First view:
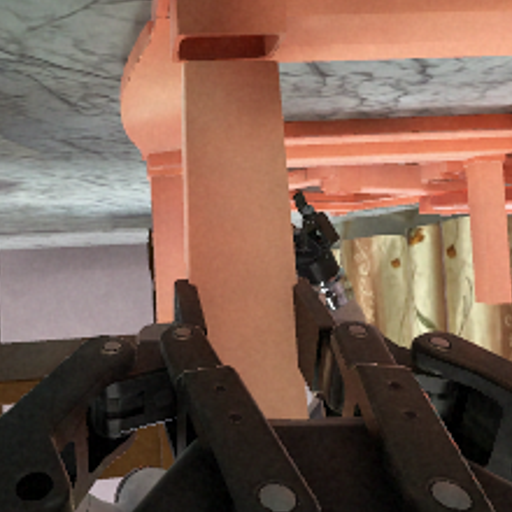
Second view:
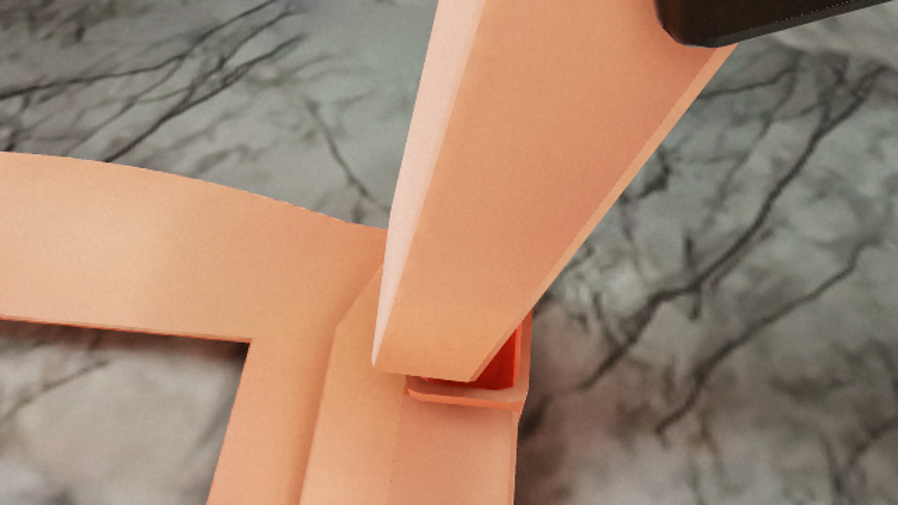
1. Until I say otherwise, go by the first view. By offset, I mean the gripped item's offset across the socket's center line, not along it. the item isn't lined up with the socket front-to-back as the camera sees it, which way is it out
back, away from the camera

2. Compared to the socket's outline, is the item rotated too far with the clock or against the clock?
against

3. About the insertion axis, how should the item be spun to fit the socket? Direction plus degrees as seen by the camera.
CW 3°

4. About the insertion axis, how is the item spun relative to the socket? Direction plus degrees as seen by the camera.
CCW 3°

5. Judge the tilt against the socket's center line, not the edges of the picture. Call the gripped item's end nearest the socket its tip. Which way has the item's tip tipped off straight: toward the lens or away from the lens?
Away from the lens, by 14°.

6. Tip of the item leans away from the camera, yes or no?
Yes

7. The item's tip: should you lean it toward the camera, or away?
toward
